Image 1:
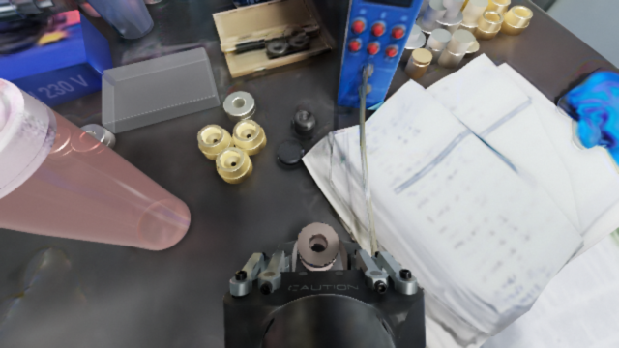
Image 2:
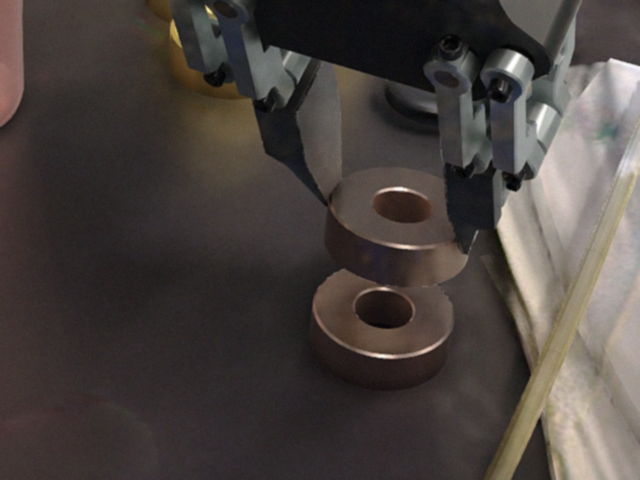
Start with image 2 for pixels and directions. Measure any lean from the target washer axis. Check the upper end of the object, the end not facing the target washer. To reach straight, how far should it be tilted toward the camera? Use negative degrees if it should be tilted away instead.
5°
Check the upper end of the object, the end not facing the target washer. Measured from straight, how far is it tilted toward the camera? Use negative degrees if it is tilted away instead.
-5°
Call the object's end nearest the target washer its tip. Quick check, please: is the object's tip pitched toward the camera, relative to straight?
Yes
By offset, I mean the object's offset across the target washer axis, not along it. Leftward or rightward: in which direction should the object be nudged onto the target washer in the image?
Leftward
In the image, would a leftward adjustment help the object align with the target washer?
Yes
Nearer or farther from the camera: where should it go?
nearer
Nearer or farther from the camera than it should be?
farther
